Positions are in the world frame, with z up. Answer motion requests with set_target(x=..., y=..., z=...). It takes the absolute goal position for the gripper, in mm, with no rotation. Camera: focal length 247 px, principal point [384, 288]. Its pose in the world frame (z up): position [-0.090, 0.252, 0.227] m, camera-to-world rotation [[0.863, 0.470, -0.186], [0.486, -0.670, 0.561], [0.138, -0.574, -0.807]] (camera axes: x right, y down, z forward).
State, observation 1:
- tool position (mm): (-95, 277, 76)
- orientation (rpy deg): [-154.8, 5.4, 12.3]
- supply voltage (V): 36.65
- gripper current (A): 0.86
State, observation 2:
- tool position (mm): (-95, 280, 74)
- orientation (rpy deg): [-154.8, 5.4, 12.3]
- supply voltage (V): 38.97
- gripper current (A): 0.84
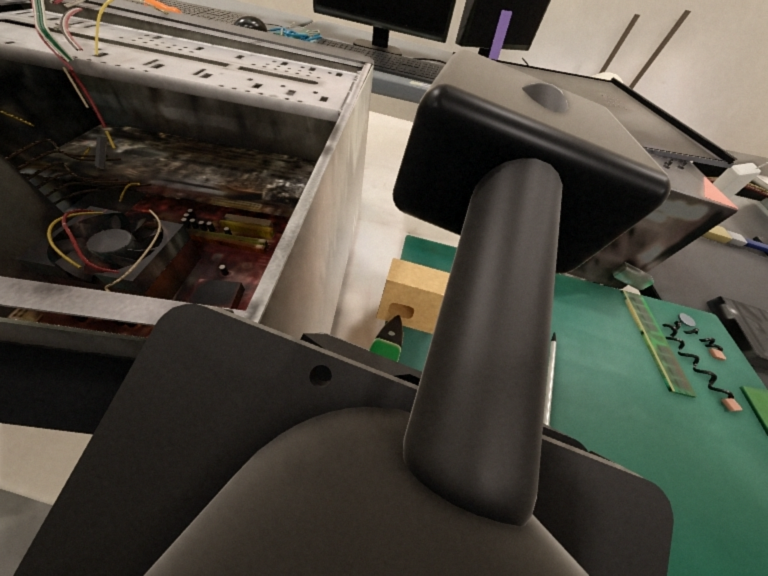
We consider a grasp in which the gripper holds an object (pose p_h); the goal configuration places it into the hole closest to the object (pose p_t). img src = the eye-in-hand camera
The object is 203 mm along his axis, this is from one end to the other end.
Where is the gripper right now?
(-95, 280, 74)
